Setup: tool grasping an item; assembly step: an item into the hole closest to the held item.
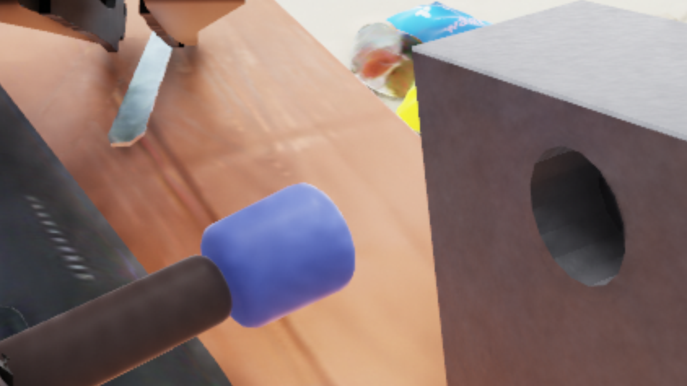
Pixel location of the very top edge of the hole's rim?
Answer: [549, 147]
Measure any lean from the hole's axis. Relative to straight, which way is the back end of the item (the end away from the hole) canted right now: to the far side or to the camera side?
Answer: Far side
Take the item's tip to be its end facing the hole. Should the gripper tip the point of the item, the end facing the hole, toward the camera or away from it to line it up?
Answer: Away from it
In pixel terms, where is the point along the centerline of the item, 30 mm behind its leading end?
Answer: [89, 345]
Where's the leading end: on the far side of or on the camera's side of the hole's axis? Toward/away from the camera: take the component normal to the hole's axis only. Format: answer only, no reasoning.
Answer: far side
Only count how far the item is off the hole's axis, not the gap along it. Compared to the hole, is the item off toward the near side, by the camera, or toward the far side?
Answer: Toward the far side, 3 mm.
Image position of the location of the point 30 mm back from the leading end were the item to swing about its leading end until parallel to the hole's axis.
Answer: [81, 315]
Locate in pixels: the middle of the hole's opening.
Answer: [575, 216]
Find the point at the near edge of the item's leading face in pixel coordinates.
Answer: [353, 220]
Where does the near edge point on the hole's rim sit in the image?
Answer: [618, 203]
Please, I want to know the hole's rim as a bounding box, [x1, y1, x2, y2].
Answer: [530, 145, 624, 286]
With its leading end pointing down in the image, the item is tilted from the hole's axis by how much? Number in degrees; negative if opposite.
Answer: -6.1
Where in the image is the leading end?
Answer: [334, 228]
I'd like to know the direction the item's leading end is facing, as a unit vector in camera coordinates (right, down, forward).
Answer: [0.84, -0.38, 0.39]
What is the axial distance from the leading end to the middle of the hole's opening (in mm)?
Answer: 29 mm
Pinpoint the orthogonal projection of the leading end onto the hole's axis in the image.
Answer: [370, 293]
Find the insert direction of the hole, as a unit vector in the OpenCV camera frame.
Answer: [0.86, -0.27, 0.44]
